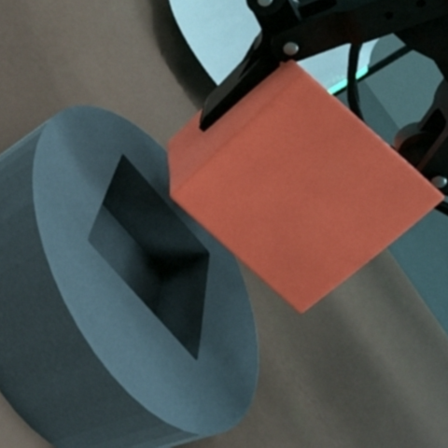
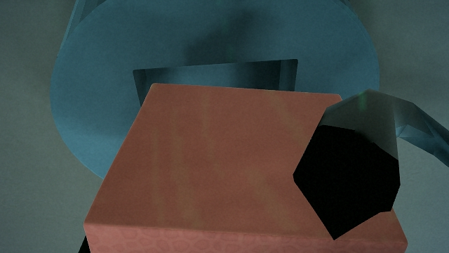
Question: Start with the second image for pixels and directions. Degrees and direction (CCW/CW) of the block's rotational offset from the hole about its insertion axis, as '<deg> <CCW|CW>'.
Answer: 3 CW
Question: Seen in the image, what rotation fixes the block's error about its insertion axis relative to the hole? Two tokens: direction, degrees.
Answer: anticlockwise 3
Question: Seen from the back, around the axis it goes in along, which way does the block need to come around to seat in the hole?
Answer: Counterclockwise
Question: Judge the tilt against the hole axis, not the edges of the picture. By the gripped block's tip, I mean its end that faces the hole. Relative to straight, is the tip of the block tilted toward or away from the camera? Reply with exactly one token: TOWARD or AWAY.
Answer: AWAY
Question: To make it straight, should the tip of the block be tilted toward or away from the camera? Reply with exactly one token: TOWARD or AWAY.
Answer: TOWARD
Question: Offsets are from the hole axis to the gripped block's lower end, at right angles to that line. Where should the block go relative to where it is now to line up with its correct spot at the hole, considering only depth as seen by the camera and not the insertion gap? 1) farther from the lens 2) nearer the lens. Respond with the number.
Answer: 1
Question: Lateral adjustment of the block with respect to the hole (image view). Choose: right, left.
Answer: Left
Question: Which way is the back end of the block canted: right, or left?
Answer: It's canted left.
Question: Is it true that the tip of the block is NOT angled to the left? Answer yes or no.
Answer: yes
